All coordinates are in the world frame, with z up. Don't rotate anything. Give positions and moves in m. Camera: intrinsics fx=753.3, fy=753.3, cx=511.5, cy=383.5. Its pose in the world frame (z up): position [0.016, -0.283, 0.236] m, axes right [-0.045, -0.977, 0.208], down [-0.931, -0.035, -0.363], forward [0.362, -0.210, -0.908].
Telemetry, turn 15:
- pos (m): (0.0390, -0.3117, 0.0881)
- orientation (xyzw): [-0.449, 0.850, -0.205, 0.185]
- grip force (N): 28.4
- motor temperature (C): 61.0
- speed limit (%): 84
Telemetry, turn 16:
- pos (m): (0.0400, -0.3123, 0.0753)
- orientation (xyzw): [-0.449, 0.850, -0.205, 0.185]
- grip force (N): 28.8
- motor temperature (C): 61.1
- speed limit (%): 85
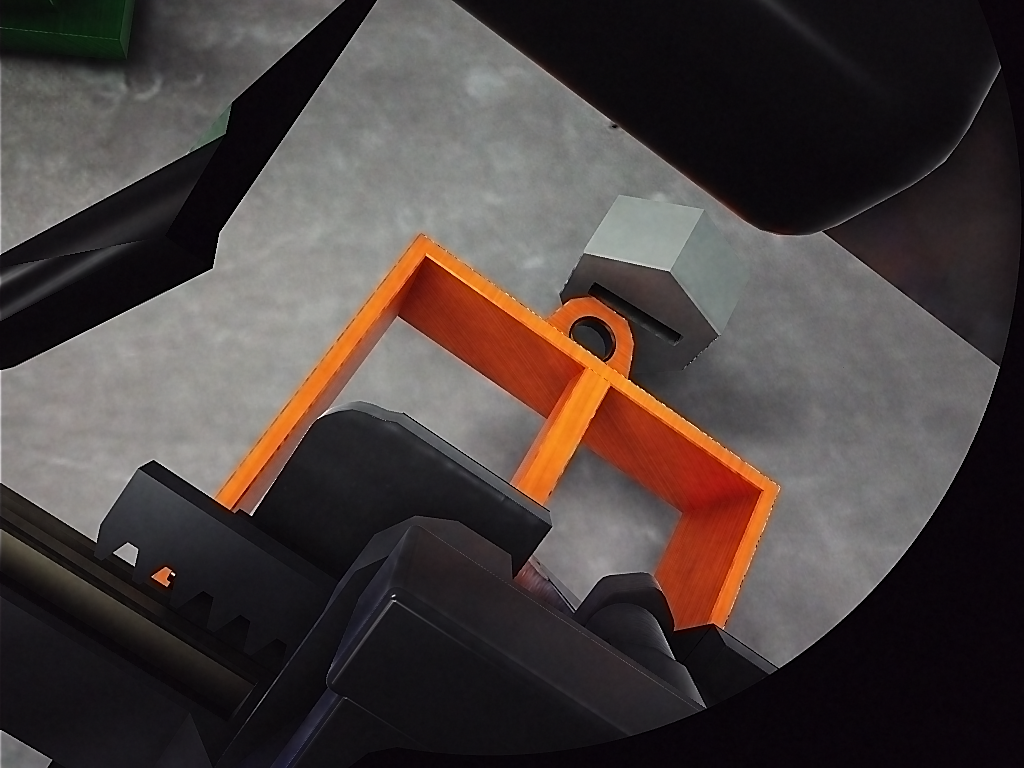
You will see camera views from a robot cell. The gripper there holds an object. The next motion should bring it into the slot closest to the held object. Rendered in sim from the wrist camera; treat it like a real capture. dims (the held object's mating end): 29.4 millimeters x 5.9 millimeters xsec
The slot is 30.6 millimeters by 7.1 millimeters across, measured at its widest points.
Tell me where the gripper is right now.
(0.0400, -0.3123, 0.0753)
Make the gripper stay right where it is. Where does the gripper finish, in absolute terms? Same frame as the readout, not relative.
(0.0400, -0.3123, 0.0753)
